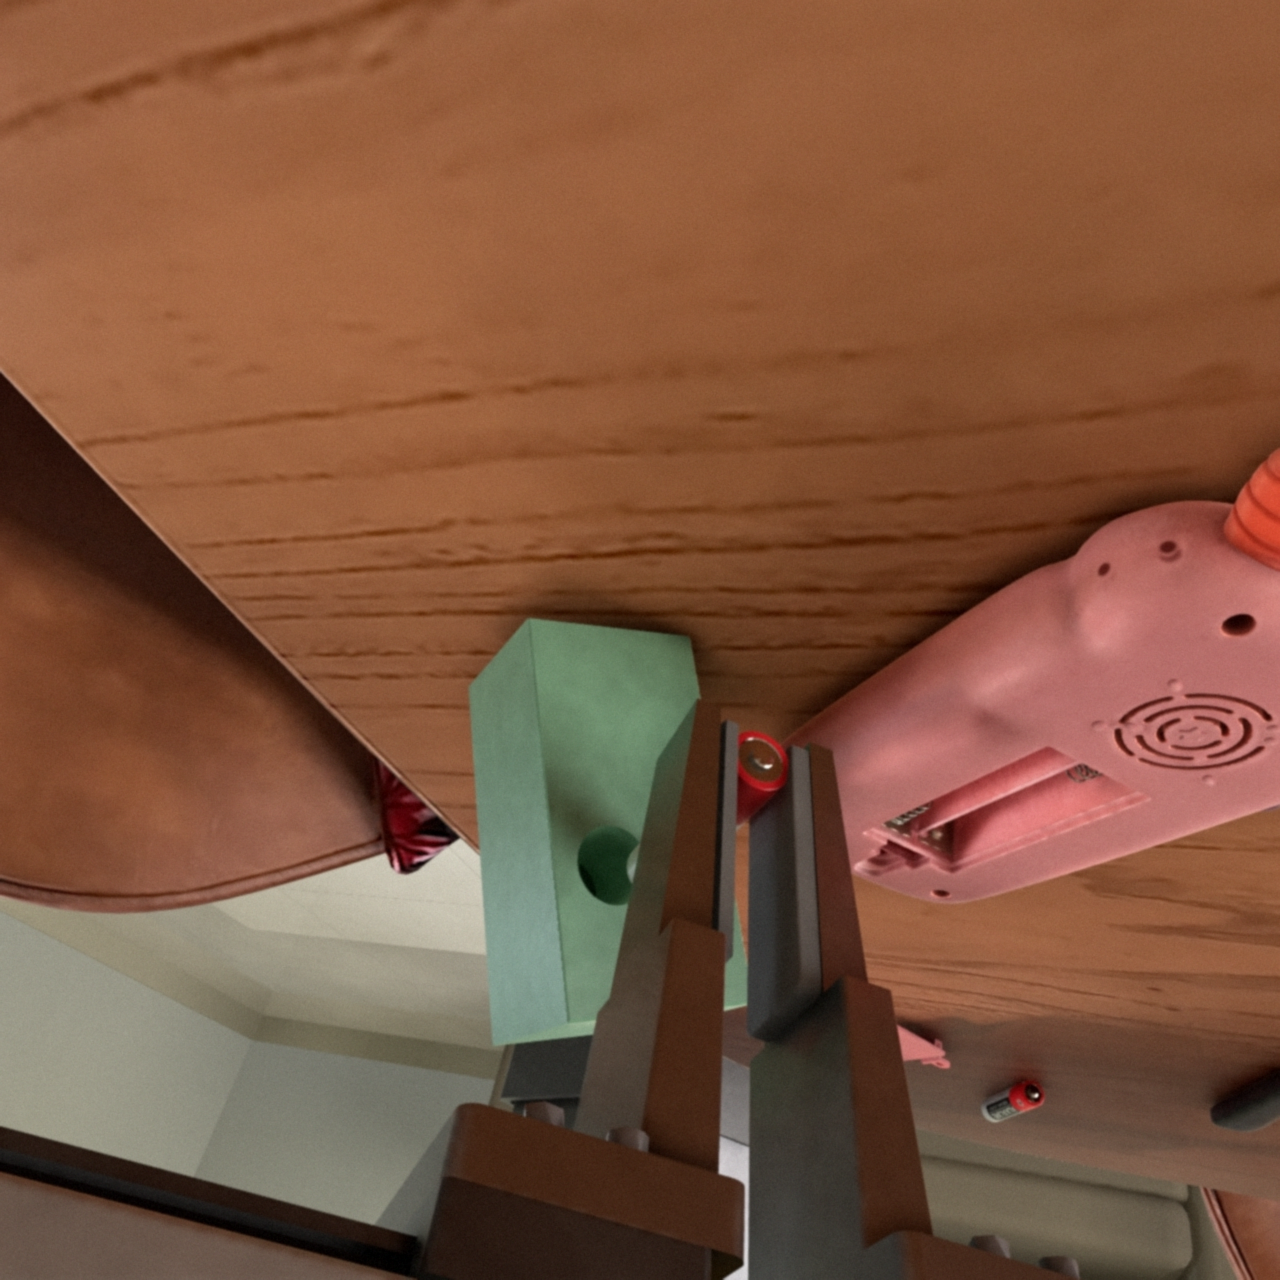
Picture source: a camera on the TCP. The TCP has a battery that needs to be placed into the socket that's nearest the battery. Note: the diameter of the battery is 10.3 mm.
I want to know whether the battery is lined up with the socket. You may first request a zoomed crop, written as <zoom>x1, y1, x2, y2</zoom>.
<zoom>540, 800, 760, 1020</zoom>
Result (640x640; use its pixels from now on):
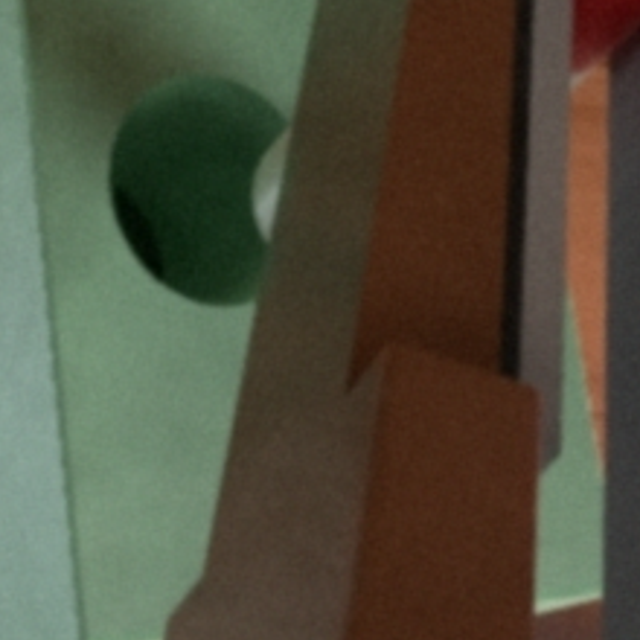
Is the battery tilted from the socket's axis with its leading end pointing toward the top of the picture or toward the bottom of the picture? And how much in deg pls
10° down
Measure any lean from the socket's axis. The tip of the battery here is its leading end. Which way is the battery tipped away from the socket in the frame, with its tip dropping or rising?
dropping
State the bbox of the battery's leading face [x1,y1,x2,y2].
[249, 134, 399, 288]
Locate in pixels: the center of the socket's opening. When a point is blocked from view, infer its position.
(214, 188)
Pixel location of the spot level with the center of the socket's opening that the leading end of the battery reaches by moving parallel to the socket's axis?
(298, 223)
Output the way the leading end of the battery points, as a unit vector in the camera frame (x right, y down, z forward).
[-0.37, 0.57, 0.73]
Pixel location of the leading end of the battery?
(325, 210)
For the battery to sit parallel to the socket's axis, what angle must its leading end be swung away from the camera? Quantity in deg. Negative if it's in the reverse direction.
-1
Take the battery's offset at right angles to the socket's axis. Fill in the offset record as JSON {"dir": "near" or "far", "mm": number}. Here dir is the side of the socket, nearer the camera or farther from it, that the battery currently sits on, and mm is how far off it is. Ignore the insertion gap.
{"dir": "far", "mm": 4.4}
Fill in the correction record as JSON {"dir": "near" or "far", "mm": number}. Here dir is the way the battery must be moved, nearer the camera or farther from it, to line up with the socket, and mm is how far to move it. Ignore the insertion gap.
{"dir": "near", "mm": 4.4}
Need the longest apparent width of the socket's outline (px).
238
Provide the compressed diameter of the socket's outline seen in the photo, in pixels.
200
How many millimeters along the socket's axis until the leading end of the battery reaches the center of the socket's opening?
3.5 mm
